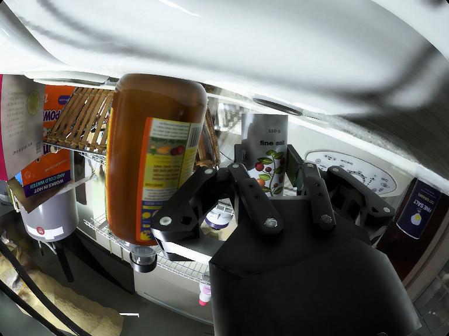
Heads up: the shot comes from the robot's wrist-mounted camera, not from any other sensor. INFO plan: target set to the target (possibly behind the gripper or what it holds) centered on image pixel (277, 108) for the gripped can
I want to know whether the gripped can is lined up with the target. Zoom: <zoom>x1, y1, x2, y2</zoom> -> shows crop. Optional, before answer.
<zoom>210, 80, 330, 200</zoom>
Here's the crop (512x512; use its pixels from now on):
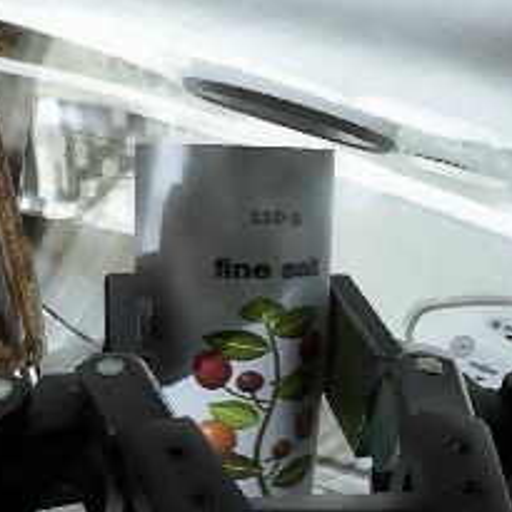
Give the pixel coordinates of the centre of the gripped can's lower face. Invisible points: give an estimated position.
(235, 144)
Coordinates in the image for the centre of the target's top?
(287, 119)
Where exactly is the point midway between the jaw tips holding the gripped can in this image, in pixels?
(226, 311)
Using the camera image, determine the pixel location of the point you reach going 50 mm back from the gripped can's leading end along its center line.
(227, 383)
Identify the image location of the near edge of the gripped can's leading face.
(233, 144)
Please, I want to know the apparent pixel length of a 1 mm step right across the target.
5.6
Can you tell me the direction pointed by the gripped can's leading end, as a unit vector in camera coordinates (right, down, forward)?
[-0.01, -0.96, -0.28]
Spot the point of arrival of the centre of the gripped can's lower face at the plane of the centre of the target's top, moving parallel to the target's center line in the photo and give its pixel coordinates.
(244, 112)
